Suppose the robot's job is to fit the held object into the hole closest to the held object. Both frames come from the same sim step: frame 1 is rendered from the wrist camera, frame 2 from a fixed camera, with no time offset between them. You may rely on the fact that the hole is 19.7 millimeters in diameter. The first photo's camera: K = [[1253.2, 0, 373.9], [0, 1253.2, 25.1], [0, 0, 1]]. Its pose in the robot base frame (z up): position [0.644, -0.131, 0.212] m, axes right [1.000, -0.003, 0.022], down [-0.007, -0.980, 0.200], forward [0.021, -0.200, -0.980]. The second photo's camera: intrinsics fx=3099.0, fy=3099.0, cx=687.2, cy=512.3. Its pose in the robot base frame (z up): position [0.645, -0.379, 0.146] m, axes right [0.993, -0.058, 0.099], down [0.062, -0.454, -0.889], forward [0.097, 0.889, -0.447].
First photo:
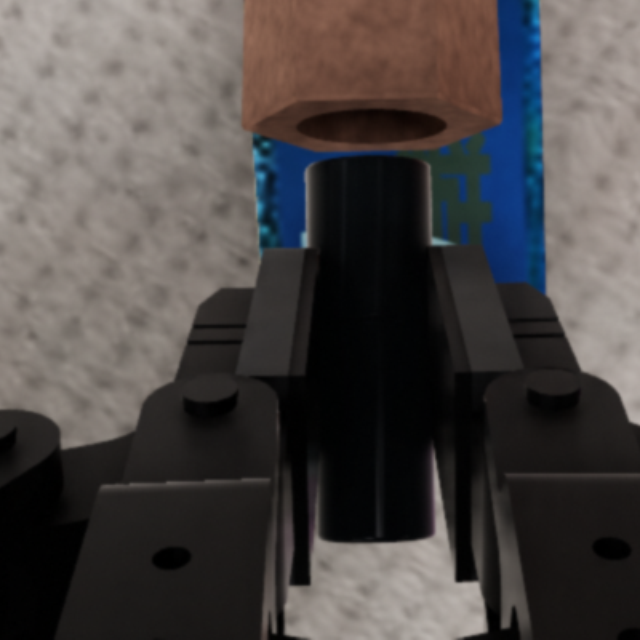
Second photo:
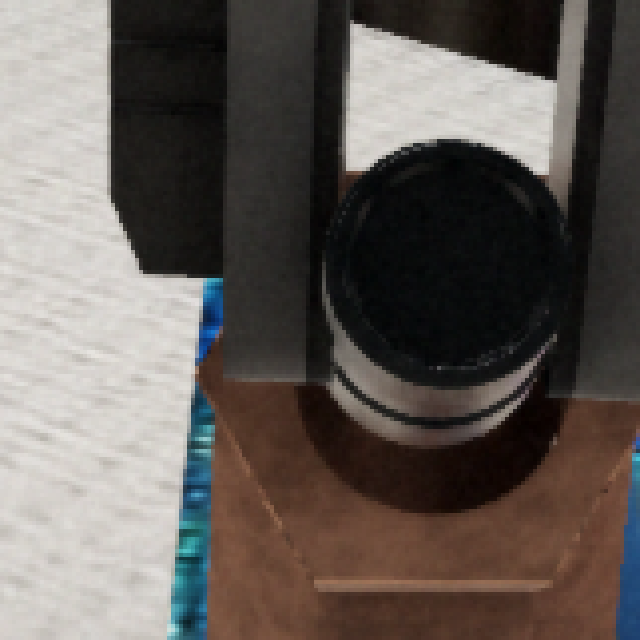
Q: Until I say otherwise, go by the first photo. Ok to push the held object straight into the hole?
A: No. Move the held object 2.5 mm to the far side. Then guide it straight in.
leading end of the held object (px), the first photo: (367, 166)
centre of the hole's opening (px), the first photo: (371, 127)
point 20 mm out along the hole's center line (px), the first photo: (373, 282)
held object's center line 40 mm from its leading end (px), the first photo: (375, 500)
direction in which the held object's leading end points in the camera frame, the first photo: [-0.02, -0.95, 0.30]
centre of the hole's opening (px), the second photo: (433, 376)
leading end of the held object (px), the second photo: (428, 333)
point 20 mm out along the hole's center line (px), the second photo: (439, 350)
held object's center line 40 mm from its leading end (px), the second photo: (447, 270)
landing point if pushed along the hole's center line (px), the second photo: (427, 341)
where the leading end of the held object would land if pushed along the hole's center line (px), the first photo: (367, 122)
